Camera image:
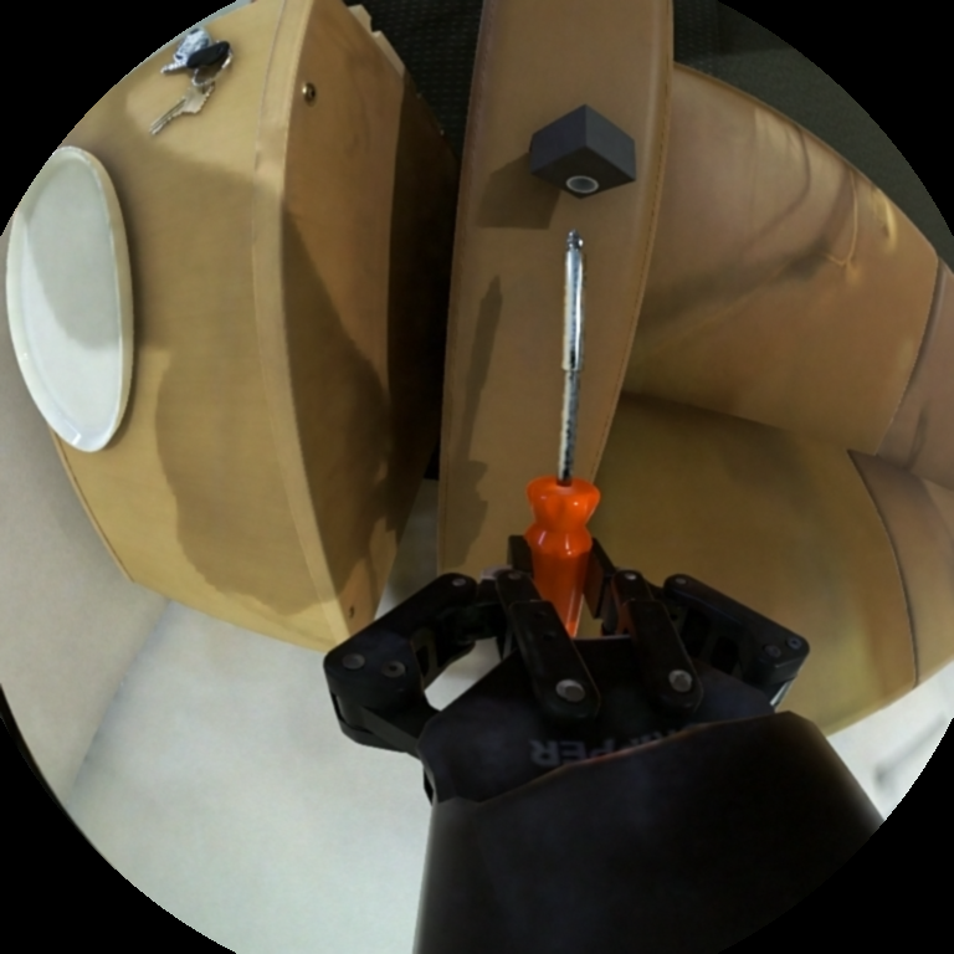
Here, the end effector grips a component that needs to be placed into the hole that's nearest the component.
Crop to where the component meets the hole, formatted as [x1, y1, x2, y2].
[490, 140, 650, 300]
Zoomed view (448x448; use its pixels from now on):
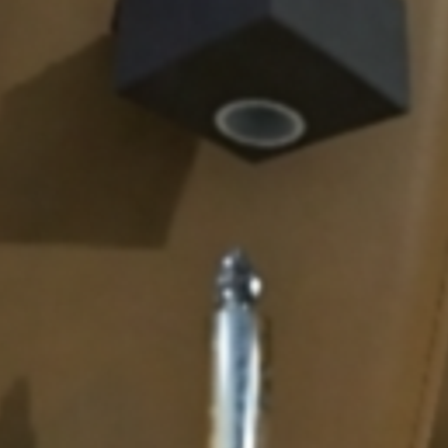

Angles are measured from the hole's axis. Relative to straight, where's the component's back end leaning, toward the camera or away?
It's leaning away from the camera.

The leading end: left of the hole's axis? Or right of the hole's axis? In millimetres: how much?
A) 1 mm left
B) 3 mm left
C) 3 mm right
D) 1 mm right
B

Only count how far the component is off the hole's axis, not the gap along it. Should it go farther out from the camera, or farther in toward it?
Farther out from the camera, 3 mm.

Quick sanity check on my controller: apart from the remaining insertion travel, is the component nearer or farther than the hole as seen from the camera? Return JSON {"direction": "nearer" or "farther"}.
{"direction": "nearer"}

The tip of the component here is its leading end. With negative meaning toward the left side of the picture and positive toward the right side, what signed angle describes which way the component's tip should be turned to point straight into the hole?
+3°

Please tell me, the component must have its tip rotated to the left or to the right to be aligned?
To the right.

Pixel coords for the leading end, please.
[236, 247]

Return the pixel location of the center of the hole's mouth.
[260, 123]

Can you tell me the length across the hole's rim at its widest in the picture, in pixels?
74 px

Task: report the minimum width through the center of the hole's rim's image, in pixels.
36 px

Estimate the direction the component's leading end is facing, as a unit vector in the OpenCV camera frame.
[0.02, -0.95, -0.30]

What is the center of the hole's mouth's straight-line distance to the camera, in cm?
17.0 cm

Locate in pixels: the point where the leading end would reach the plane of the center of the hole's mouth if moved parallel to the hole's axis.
[241, 111]
